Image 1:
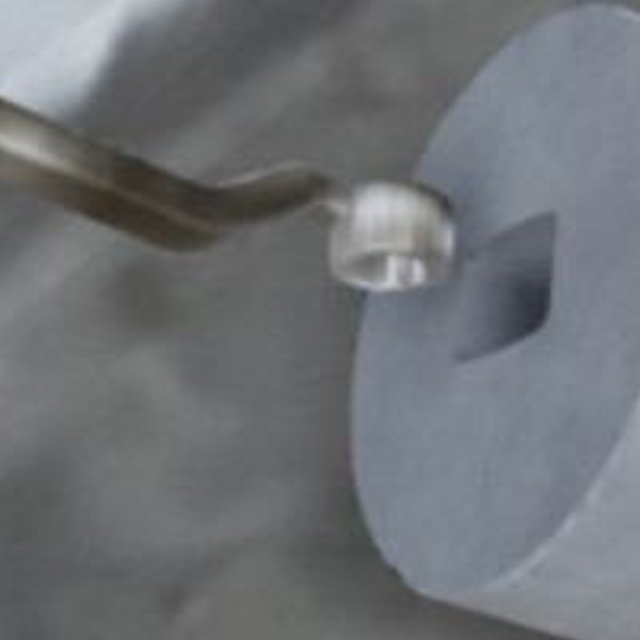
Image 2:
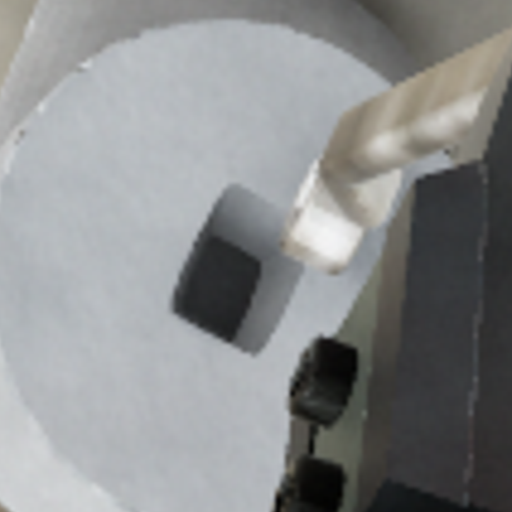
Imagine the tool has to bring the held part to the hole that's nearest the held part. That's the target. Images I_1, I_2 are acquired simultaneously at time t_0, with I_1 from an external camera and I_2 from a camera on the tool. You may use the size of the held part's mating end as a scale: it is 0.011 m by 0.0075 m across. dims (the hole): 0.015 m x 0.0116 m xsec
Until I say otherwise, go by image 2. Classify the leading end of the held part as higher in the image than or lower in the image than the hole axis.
Higher
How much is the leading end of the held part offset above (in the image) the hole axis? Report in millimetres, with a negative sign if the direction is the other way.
5
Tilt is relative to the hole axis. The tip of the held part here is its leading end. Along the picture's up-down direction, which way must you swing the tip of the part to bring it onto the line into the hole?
Downward
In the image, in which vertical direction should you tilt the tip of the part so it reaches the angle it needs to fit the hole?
Down
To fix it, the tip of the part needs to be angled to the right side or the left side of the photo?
It needs to be angled to the left side.
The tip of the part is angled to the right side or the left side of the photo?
It is angled to the right side.
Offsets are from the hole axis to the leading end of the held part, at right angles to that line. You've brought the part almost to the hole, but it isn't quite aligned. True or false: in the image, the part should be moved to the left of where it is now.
True
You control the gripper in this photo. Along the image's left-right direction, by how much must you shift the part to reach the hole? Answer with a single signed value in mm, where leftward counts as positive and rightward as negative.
+7 mm
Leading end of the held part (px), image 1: (442, 254)
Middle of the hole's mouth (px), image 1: (504, 288)
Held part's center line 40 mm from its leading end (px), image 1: (59, 93)
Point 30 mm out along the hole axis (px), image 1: (200, 178)
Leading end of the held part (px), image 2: (317, 222)
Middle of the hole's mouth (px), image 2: (243, 268)
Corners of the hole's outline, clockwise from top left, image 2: (225, 177), (322, 231), (261, 362), (162, 308)
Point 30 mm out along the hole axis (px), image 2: (341, 205)
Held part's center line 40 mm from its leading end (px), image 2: (449, 163)
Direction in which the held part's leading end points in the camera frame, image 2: [-0.36, 0.30, 0.88]
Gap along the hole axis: 2 mm
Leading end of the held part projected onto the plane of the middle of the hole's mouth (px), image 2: (309, 227)
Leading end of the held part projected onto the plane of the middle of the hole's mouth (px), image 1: (465, 263)
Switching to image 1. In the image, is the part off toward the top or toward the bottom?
Top
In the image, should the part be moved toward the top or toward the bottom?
Bottom
